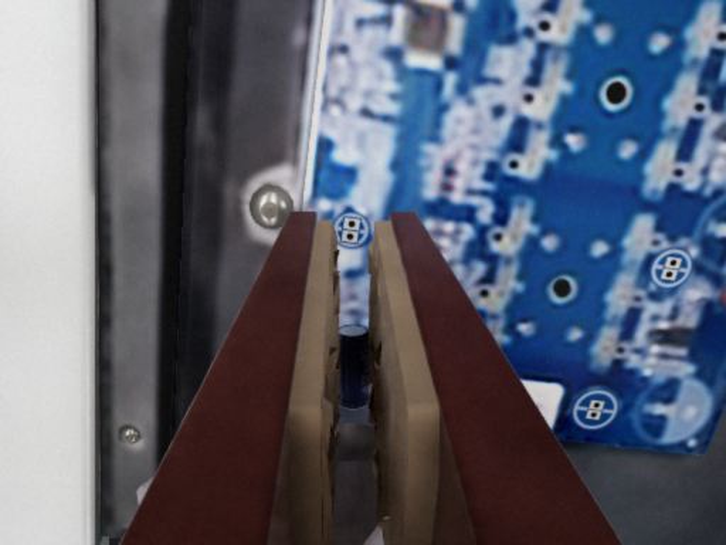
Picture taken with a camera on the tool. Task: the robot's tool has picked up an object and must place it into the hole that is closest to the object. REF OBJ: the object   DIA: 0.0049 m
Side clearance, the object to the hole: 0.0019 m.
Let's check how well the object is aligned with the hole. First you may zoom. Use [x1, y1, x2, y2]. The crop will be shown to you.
[270, 270, 470, 470]
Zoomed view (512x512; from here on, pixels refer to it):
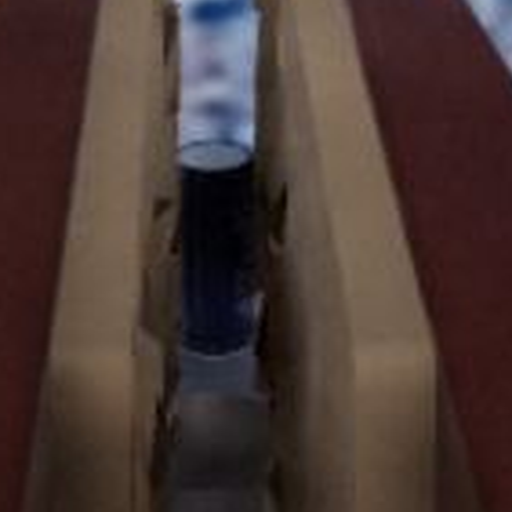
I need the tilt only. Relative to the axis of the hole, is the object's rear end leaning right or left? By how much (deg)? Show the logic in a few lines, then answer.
Leading end at (214, 339)
10 mm back along its center line: (213, 171)
If it were straight, that would be at (216, 174)
The difference has a component of 2.9 px left
At about 18.86 px/mm, that's 2.9 / 18.86 = 0.2 mm
Its rear end leans asin(0.2 / 10) = 1° that way, so its leading end points right
Answer: left, 1°
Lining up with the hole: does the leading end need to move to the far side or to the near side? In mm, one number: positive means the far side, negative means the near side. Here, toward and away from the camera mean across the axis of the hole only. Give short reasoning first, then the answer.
Leading end at (214, 339), hole at (210, 439)
Gap along the axis ≈ 3.4 mm
Pushed straight in, it lands at (213, 392)
Its miss has a component of 46.8 px to the far side
Scale that way ≈ 11.01 px/mm
Offset = 46.8 / 11.01 = 4.3 mm
Answer: -4.3
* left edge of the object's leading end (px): (169, 339)
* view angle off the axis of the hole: 54°
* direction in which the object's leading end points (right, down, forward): [0.00, 0.96, 0.28]
